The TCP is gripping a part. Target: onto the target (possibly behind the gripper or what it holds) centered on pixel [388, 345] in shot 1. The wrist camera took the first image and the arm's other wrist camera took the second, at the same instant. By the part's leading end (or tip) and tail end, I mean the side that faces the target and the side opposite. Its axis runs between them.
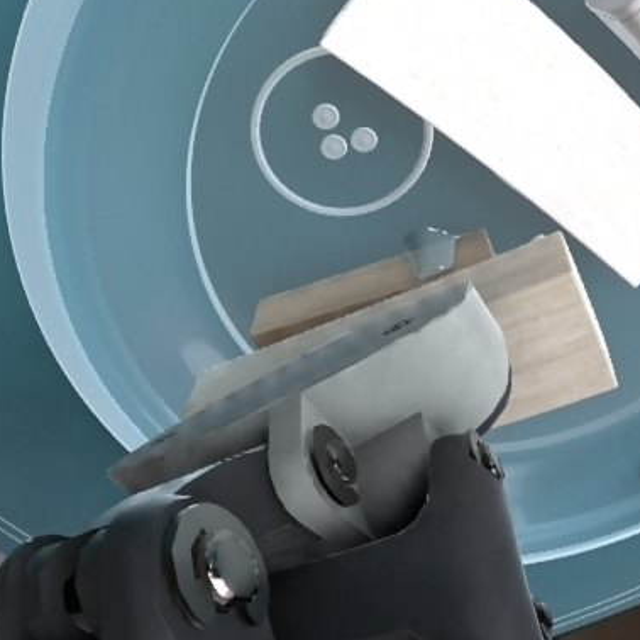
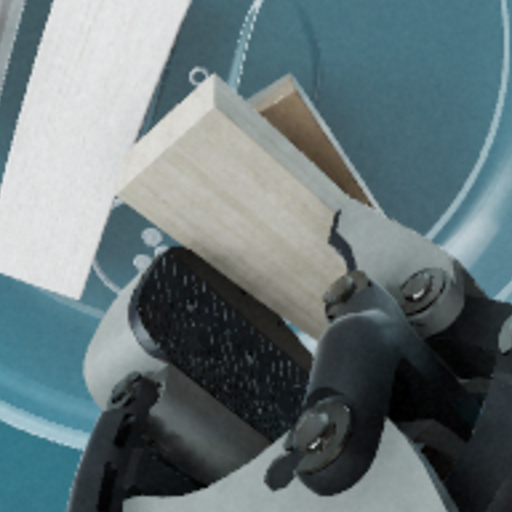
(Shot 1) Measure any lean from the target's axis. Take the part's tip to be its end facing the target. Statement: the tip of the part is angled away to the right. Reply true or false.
true
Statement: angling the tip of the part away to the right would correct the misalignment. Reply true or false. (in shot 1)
false
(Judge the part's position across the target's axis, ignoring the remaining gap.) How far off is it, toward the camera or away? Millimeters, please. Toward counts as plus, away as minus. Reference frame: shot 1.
+2.9 mm
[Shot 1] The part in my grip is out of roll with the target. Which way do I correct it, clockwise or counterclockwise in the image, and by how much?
Clockwise, by 10°.
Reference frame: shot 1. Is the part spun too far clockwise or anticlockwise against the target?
anticlockwise
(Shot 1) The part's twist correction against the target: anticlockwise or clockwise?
The twist correction is clockwise.
